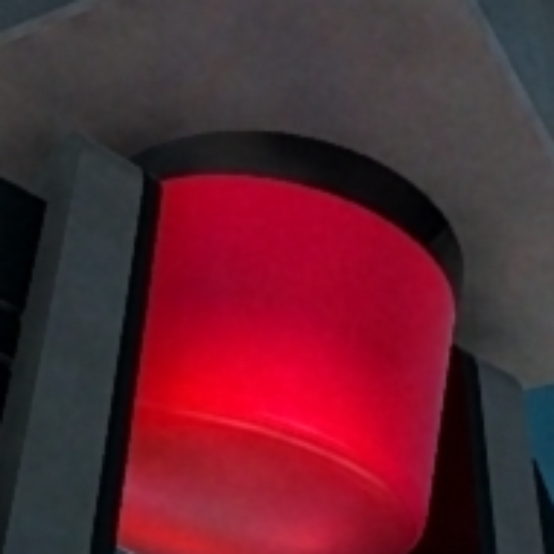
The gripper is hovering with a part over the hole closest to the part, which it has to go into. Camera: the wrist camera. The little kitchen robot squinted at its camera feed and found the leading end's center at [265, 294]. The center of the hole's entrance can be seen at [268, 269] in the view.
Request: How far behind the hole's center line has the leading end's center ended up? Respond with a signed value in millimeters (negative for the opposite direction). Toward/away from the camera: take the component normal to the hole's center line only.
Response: -2

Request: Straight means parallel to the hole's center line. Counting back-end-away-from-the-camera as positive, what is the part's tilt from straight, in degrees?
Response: 6 degrees

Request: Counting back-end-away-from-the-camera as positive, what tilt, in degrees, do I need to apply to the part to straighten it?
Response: -6 degrees

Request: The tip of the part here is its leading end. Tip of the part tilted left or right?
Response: Right

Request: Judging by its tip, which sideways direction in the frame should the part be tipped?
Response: Left
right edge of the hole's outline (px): [460, 298]
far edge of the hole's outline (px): [252, 377]
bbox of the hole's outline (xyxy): [77, 130, 464, 381]
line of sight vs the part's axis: 58°
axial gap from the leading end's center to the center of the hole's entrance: 5 mm
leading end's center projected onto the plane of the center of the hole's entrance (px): [272, 251]
